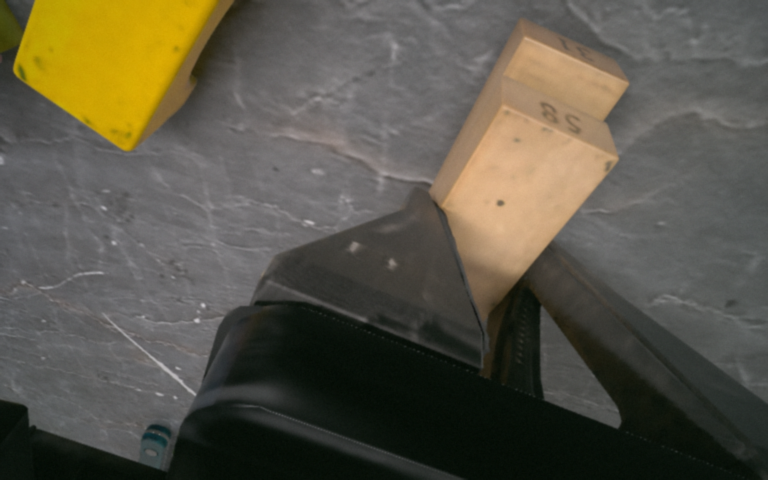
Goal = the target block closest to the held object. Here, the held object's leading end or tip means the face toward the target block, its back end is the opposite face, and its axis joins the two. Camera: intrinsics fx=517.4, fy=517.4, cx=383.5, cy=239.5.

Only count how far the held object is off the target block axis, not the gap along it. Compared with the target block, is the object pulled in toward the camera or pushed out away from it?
Pushed out

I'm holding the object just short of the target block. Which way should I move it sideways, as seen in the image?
Right.

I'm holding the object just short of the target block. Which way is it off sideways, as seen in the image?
Left.

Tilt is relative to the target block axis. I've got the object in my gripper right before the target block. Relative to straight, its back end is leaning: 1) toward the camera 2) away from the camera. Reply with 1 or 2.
2
